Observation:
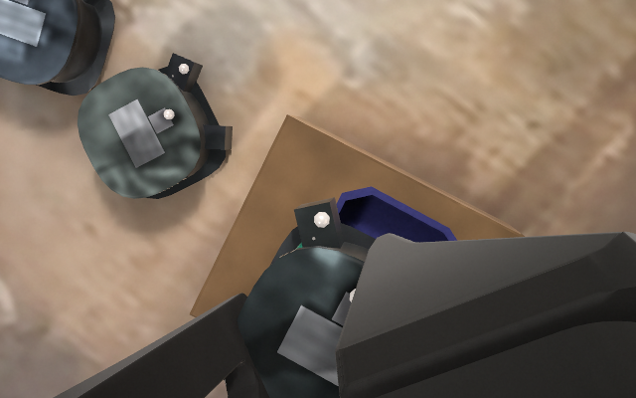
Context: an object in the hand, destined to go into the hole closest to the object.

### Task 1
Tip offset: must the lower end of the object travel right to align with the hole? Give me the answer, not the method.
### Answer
Yes
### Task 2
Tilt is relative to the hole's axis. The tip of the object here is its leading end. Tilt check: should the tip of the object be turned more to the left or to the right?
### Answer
left
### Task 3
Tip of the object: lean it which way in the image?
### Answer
Left
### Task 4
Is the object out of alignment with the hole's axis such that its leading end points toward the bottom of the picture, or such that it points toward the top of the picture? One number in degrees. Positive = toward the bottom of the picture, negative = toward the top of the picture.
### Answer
0
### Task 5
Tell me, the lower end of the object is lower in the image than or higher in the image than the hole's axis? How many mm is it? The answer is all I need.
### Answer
3.9 mm higher
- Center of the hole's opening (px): (382, 281)
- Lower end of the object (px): (348, 307)
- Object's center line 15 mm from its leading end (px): (340, 331)
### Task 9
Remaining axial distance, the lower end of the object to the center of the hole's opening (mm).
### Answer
Can't tell exactly from nearly end-on: roughly 33 to 50 mm. A side view would help.
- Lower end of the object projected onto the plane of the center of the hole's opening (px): (355, 266)
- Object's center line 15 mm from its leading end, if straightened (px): (343, 331)
